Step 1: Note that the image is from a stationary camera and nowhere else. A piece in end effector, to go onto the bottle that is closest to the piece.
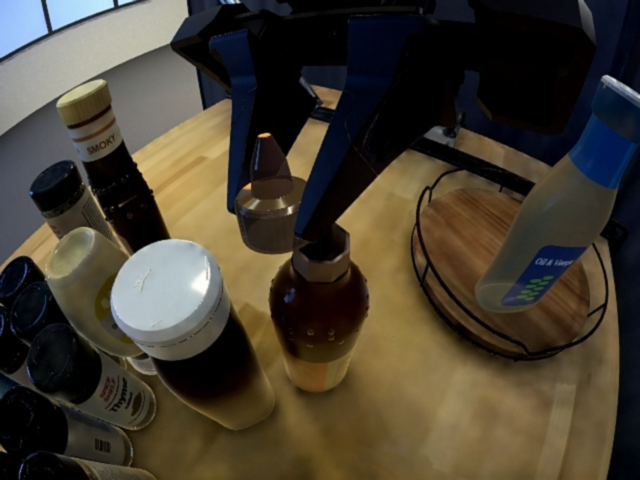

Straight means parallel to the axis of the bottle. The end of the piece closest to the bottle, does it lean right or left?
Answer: It leans right.
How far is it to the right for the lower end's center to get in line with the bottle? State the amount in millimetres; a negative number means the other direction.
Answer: 17
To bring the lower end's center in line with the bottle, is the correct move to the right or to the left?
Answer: Right
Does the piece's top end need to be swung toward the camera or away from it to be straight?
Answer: The top end needs to be swung toward the camera.
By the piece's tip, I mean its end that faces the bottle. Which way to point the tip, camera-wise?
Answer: Away from the camera.
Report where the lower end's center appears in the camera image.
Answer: (279, 230)
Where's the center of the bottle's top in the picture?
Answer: (321, 240)
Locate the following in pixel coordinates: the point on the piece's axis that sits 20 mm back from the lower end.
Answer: (272, 184)
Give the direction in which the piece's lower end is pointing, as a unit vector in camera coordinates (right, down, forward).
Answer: [0.07, 0.79, 0.61]
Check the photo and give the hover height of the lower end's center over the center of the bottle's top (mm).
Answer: 7
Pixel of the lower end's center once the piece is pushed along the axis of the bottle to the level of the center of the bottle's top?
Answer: (281, 242)
